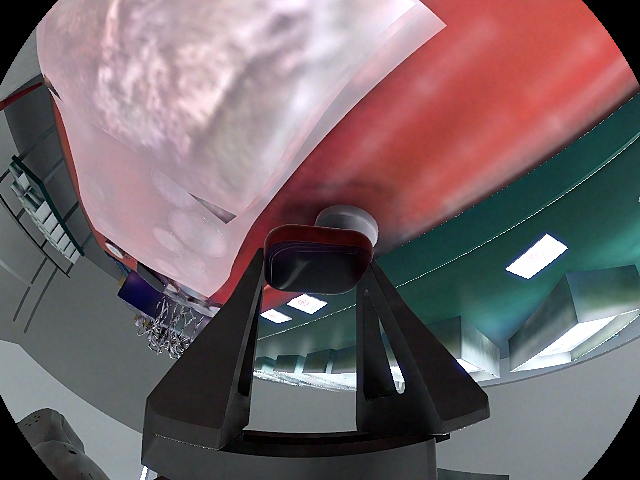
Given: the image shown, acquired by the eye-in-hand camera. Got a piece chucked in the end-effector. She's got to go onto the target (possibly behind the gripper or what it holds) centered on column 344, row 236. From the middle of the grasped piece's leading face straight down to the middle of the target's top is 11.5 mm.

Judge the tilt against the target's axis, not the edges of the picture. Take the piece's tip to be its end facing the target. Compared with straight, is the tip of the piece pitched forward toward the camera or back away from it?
The tip is pitched back away from the camera.

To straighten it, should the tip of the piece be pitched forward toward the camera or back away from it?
The tip should be pitched forward toward the camera.

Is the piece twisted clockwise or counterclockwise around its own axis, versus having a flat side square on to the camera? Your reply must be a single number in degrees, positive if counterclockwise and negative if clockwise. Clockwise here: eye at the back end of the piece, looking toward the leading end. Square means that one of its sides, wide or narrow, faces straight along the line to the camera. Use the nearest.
-10.4

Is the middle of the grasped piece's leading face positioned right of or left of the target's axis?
left

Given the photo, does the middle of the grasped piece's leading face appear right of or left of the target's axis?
left

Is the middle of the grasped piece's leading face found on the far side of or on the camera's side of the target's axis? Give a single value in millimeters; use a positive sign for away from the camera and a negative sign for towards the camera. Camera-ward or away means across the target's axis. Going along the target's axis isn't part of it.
1.7

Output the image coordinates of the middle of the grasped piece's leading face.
(315, 252)

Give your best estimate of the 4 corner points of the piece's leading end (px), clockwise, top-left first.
(270, 219), (371, 229), (347, 276), (269, 270)

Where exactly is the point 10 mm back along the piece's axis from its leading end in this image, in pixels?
(315, 271)

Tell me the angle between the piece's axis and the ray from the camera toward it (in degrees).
53.1 degrees

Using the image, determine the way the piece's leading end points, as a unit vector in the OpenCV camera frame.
[-0.04, -0.77, 0.64]

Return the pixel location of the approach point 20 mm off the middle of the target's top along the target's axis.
(336, 272)

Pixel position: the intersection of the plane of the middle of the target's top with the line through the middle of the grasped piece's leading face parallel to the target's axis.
(321, 232)
